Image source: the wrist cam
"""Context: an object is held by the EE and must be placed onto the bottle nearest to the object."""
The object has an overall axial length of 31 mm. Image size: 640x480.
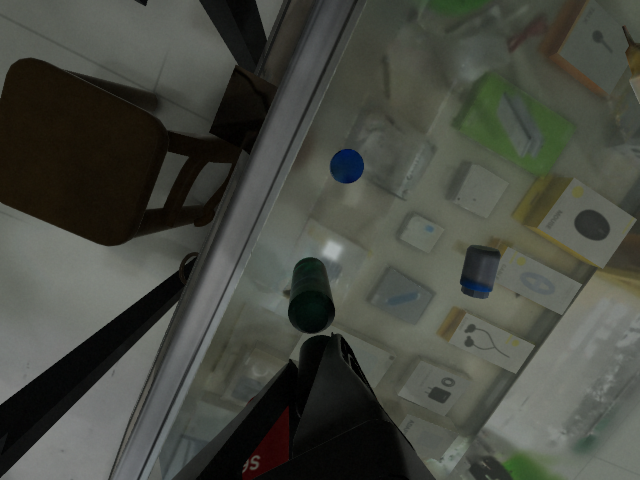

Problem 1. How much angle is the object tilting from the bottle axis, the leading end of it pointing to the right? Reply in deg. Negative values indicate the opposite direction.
1.9

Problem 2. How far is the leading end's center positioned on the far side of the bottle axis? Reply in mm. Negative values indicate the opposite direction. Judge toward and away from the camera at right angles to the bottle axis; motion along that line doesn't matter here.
4.0

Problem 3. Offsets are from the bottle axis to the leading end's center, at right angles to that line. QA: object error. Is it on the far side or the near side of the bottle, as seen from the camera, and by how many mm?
Far side, 4.0 mm

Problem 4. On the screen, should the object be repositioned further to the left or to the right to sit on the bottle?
It should be repositioned further to the left.

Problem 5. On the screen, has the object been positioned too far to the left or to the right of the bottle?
It has been positioned too far to the right.

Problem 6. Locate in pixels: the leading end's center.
(321, 353)

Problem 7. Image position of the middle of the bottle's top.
(312, 318)

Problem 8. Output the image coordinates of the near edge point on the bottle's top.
(310, 301)

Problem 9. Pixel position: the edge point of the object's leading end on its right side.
(342, 352)

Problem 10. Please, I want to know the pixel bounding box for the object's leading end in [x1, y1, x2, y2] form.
[299, 334, 342, 371]

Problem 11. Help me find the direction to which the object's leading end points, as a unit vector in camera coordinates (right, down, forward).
[-0.02, -0.27, 0.96]

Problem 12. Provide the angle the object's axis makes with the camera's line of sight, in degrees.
37.7

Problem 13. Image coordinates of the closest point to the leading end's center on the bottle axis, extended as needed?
(313, 347)

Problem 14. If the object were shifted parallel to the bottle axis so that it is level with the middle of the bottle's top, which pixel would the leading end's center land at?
(318, 323)
